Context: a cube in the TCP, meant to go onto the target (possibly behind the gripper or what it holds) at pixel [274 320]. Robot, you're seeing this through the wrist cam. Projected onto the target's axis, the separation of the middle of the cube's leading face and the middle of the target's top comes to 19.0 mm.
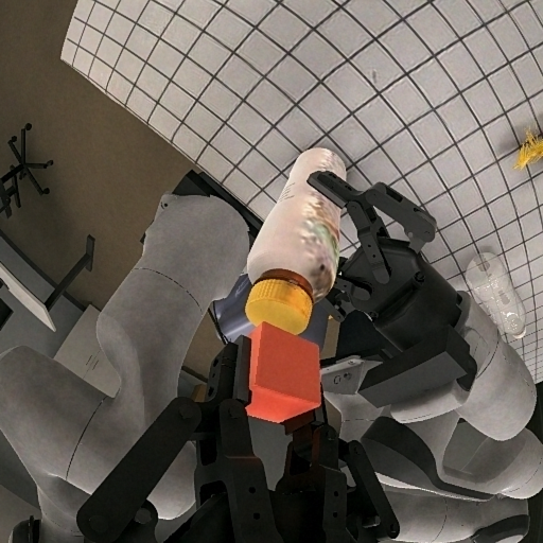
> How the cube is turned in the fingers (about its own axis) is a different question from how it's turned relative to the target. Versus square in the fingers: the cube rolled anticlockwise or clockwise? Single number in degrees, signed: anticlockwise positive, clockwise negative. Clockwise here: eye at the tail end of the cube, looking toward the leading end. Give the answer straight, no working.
1
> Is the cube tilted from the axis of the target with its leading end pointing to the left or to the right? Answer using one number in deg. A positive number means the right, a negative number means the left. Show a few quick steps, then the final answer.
Leading end at (273, 348)
30 mm back along its center line: (269, 398)
If it were straight, that would be at (257, 398)
The difference has a component of 11.1 px to the right
At about 2.06 px/mm, that's 11.1 / 2.06 = 5.4 mm
Its tail end leans asin(5.4 / 30) = 10° that way, so its leading end points to the left
So: -10
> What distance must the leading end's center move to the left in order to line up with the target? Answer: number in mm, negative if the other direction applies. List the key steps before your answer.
Leading end at (273, 348), target at (274, 320)
Gap along the axis ≈ 19.0 mm
Pushed straight on, it lands at (282, 320)
Its miss has a component of 7.1 px to the right
Scale that way ≈ 1.71 px/mm
Offset = 7.1 / 1.71 = 4.2 mm
So: 4.2
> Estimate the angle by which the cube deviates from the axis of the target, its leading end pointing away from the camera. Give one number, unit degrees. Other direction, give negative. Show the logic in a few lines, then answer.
If it were straight, the cube would be seen about 64° from end-on
It's seen about 56° from end-on
Its tail end leans 64 - 56 = 8° nearer to the camera, so its leading end points further from the camera
So: 8
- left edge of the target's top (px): (244, 310)
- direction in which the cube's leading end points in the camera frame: [0.07, -0.64, 0.77]
